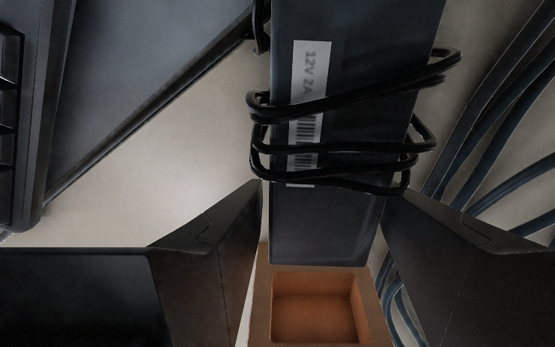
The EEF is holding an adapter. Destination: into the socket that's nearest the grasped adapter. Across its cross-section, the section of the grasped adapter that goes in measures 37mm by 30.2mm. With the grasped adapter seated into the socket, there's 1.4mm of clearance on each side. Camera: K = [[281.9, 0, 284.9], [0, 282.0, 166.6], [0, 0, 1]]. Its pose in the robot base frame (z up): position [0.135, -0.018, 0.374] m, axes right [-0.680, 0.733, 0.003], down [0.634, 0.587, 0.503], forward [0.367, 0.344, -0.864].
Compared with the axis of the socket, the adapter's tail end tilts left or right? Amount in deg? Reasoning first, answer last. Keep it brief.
Leading end at (314, 238)
50 mm back along its center line: (329, 128)
If it were straight, that would be at (325, 125)
The difference has a component of 4.1 px right
At about 3.12 px/mm, that's 4.1 / 3.12 = 1.3 mm
Its tail end leans asin(1.3 / 50) = 1° that way, so its leading end points left
Answer: Right, 1°

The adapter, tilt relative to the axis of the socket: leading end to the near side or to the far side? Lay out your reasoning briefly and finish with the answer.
If it were straight, the adapter would be seen about 46° from end-on
It's seen about 44° from end-on
Its tail end leans 46 - 44 = 2° to the near side, so its leading end points to the far side
Answer: Far side

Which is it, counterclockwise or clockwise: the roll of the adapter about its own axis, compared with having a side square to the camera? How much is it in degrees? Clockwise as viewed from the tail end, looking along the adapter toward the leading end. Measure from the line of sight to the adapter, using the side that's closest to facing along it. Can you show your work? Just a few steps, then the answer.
Across its leading end, its midline runs from (270, 236) to (358, 239)
Square to the camera, that would run from (271, 230) to (359, 245)
So it's rolled about 10° counterclockwise
Answer: Counterclockwise, 10°

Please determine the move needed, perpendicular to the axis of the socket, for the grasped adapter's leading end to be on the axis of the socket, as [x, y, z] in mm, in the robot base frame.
[-1.4, 1.6, 11.1]

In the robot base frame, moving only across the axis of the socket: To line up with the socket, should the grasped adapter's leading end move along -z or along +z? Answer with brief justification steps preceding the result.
Move right ≈ 4.2 mm, along [-0.65, 0.74, 0.19]
Move to the far side ≈ -10.5 mm, along [-0.12, 0.14, -0.98]
z: 4.2 × 0.19 + -10.5 × -0.98 = 11.1 mm
Answer: +z

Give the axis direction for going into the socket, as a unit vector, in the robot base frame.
[0.75, 0.66, 0.00]

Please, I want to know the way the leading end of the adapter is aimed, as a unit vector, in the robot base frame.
[0.76, 0.65, -0.05]

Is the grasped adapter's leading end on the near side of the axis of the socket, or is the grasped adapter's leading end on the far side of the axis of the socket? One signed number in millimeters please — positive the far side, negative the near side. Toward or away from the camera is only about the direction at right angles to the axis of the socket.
+10.5

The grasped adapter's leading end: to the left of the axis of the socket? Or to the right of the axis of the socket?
Left

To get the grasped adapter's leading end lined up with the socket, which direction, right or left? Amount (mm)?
Right, 4.2 mm
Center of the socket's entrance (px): (316, 303)
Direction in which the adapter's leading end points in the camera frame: [-0.04, 0.84, 0.54]
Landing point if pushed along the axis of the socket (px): (309, 281)
